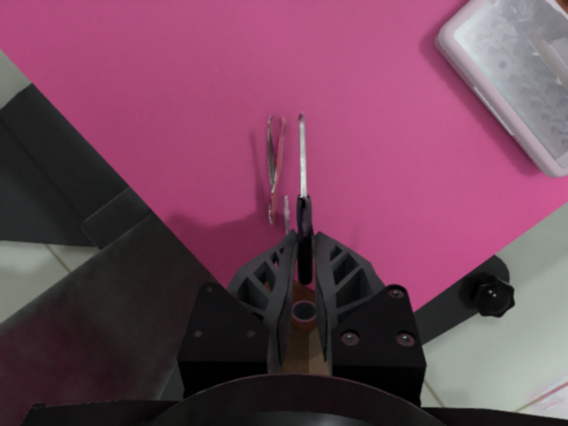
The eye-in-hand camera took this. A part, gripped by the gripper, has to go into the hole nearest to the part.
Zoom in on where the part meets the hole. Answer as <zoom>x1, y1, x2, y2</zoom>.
<zoom>230, 180, 380, 330</zoom>
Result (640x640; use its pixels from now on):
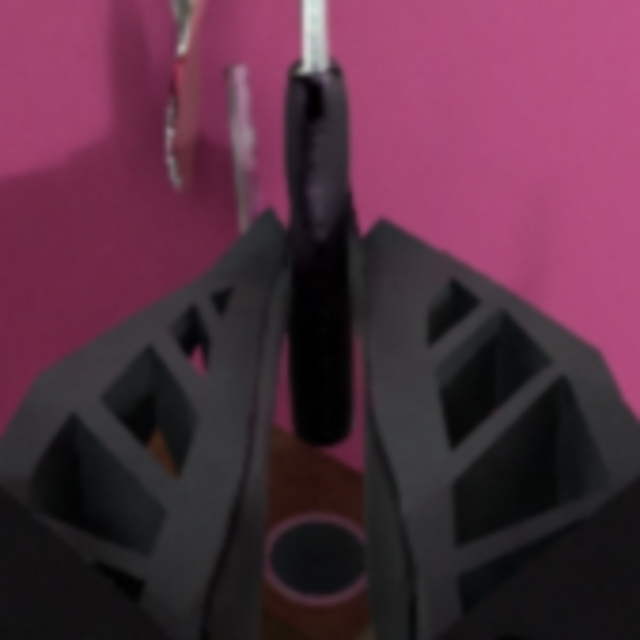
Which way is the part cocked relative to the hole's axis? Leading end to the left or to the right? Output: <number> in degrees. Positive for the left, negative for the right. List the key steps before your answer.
Leading end at (323, 430)
50 mm back along its center line: (312, 41)
If it were straight, that would be at (321, 64)
The difference has a component of 8.8 px to the left
At about 10.14 px/mm, that's 8.8 / 10.14 = 0.9 mm
Its back end leans asin(0.9 / 50) = 1° that way, so its leading end points to the right
Answer: -1
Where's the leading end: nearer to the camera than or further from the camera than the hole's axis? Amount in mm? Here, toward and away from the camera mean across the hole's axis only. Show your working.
Leading end at (323, 430), hole at (318, 557)
Gap along the axis ≈ 23.2 mm
Pushed straight in, it lands at (324, 567)
Its miss has a component of 10.1 px nearer to the camera
Scale that way ≈ 6.39 px/mm
Offset = 10.1 / 6.39 = 1.6 mm
Answer: Nearer, 1.6 mm
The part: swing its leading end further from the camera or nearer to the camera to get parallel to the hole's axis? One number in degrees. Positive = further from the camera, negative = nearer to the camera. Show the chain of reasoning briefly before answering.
If it were straight, the part would be seen about 45° from end-on
It's seen about 50° from end-on
Its back end leans 50 - 45 = 5° further from the camera, so its leading end points nearer to the camera
Answer: 5
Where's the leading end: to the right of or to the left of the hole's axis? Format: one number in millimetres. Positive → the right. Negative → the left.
0.7
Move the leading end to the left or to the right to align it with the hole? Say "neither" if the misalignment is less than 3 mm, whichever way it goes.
neither
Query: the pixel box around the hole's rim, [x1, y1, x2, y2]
[269, 520, 366, 596]
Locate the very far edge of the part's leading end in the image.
(323, 410)
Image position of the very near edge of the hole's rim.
(318, 596)
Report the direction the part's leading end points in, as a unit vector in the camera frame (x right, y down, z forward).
[0.05, 0.85, 0.52]
